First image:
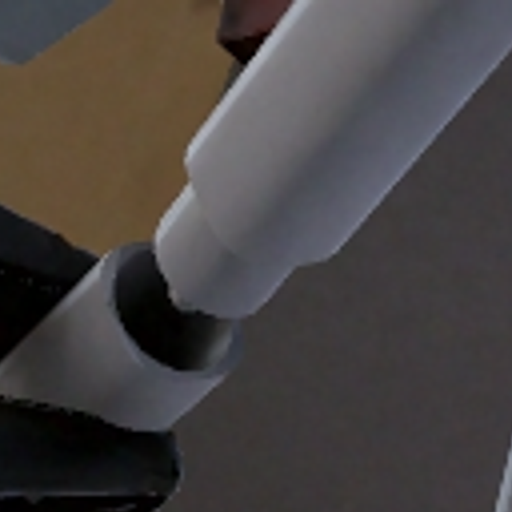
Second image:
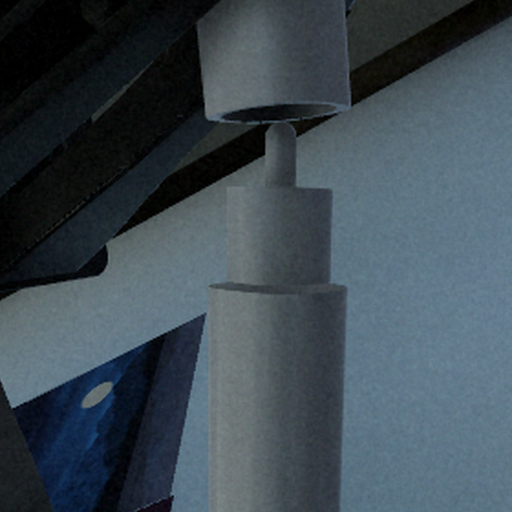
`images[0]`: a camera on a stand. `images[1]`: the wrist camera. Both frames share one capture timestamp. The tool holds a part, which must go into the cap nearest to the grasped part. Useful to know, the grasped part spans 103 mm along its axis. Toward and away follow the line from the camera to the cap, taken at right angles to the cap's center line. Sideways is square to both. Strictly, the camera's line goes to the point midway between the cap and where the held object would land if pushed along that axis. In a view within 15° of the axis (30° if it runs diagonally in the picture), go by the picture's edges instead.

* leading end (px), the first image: (180, 302)
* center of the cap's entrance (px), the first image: (173, 310)
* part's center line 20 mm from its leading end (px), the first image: (291, 163)
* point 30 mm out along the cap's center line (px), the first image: (379, 116)
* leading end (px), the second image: (281, 121)
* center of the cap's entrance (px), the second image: (279, 113)
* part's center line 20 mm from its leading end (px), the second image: (278, 329)
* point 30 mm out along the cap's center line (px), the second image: (303, 414)
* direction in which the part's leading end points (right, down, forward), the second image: [0.02, -0.98, -0.19]
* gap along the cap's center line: 0.8 mm
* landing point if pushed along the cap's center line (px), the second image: (280, 112)
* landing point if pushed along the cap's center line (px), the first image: (175, 307)
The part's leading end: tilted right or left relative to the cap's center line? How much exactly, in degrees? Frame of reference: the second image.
6° right
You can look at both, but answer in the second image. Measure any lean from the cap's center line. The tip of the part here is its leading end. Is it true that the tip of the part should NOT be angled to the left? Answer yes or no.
no
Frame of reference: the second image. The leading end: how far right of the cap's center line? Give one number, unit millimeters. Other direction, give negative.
0.1
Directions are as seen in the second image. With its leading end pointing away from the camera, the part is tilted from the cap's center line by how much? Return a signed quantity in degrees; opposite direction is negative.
1
